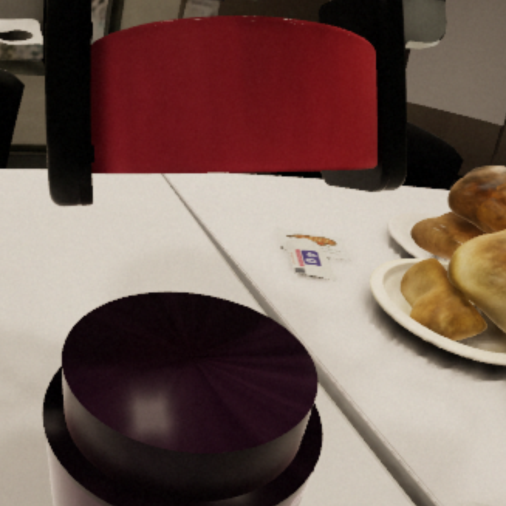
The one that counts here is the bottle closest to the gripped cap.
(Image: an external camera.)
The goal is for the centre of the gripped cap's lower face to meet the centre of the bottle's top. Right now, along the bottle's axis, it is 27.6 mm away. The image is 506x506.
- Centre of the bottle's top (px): [191, 356]
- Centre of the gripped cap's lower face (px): [230, 165]
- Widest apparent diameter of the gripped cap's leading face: 292 px
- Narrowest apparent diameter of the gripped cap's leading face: 11 px
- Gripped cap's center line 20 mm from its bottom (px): [229, 50]
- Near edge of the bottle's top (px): [177, 452]
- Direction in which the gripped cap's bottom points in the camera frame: [0.01, 0.98, 0.21]
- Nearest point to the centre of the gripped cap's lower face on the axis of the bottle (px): [216, 195]
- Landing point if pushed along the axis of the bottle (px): [207, 303]
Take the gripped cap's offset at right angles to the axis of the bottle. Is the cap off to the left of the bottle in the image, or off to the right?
It's off to the right.
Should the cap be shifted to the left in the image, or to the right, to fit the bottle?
It should be shifted to the left.
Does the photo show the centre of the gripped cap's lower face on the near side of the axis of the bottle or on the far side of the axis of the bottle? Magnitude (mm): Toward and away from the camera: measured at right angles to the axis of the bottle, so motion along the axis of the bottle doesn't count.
Far side, 18 mm
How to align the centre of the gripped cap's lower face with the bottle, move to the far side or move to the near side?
Near side
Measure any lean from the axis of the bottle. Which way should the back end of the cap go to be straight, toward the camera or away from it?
Toward the camera, by 12°.
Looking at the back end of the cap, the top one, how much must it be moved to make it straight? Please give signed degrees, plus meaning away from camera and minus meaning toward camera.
-12°
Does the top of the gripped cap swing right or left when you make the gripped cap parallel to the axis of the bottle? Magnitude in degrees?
Right, 10 degrees
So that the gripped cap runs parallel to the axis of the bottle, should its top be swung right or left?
Right
